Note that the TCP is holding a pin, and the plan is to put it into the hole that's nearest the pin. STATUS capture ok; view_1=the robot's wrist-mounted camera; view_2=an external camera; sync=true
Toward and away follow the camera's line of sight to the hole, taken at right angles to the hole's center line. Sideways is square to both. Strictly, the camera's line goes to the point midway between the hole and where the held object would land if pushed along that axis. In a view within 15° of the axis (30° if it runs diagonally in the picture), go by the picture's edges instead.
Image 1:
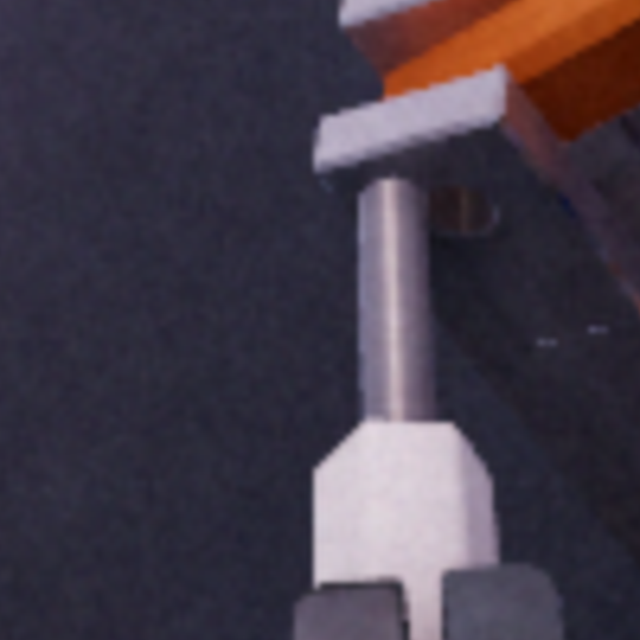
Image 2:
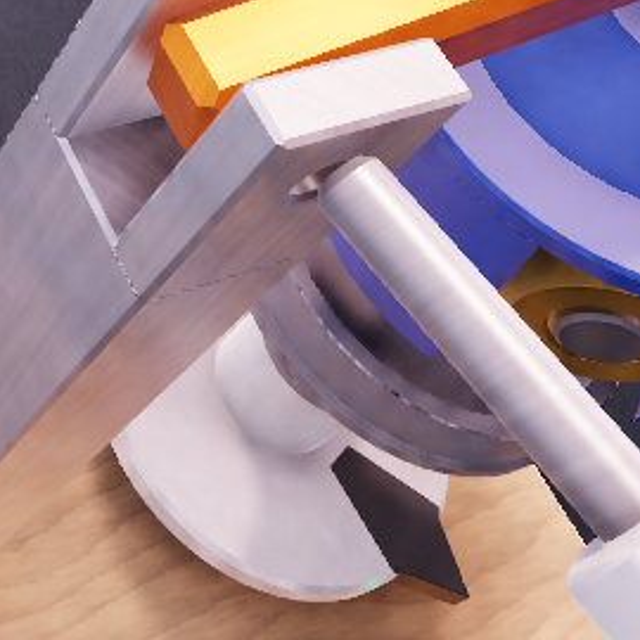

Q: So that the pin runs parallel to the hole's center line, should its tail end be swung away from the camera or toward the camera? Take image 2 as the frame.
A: toward
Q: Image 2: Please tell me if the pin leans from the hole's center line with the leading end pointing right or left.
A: left
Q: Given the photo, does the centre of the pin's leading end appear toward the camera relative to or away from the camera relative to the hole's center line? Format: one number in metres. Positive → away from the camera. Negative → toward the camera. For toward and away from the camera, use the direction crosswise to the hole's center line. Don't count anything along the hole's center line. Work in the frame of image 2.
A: -0.0067
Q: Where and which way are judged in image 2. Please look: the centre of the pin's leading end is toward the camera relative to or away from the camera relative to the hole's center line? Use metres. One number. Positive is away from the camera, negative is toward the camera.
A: -0.0067
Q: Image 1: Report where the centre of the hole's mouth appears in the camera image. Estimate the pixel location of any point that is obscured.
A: (457, 211)
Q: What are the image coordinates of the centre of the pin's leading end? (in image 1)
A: (391, 195)
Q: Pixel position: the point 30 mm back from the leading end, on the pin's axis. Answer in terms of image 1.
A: (402, 495)
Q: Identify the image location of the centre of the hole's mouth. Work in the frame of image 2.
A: (324, 178)
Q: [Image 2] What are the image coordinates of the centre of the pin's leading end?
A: (339, 172)
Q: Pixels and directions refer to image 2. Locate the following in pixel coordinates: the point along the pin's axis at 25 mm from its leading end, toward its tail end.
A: (602, 474)
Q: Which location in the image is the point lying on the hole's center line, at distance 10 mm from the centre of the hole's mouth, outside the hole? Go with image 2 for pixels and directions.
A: (395, 293)
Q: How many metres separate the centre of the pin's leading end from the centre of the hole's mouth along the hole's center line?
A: 0.0018 m
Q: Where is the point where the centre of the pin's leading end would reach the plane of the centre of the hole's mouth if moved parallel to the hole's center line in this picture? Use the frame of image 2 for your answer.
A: (326, 152)
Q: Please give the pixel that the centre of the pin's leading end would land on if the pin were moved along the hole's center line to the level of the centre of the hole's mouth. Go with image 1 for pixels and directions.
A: (393, 178)
